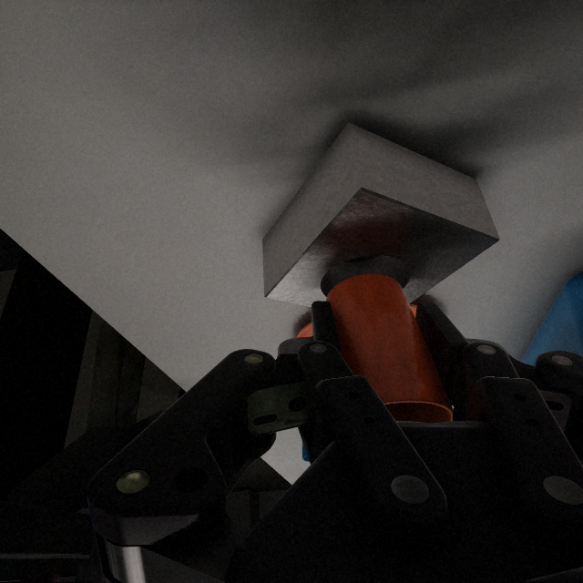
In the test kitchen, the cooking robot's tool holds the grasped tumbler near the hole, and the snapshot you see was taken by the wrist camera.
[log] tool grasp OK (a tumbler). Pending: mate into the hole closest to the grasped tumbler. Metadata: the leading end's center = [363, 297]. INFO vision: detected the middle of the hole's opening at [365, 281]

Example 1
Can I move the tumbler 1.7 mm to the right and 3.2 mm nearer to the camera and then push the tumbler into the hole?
Not yet. That move goes the wrong way. Tilt the tumbler's back end 5.7° further from the camera, pivoting on its leading end. Move the tumbler 1.7 mm to the right and 3.2 mm further from the camera. Then slide it straight in.
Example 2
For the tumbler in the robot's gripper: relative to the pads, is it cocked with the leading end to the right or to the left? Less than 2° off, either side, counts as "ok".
Left
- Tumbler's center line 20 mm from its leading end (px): [372, 340]
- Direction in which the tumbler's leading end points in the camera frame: [-0.06, -0.79, 0.61]
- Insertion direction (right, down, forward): [-0.06, -0.85, 0.53]
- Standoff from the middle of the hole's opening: 9.0 mm
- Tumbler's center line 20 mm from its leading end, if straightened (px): [371, 343]
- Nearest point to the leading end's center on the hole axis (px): [368, 300]
